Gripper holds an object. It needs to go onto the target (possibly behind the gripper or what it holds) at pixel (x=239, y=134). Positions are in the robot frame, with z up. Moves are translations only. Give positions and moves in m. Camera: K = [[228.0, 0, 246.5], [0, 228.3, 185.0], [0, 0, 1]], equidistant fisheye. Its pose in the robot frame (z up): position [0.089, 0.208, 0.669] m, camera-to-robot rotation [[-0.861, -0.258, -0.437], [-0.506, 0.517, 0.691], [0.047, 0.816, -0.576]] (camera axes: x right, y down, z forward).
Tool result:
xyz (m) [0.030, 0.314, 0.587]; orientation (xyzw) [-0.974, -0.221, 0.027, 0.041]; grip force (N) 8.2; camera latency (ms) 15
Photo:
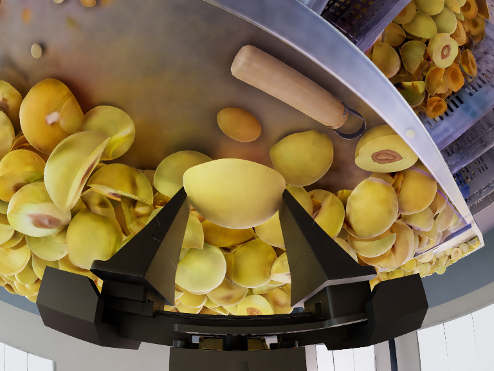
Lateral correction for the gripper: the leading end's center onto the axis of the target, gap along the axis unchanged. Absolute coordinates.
[0.027, 0.312, 0.587]
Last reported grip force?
8.2 N
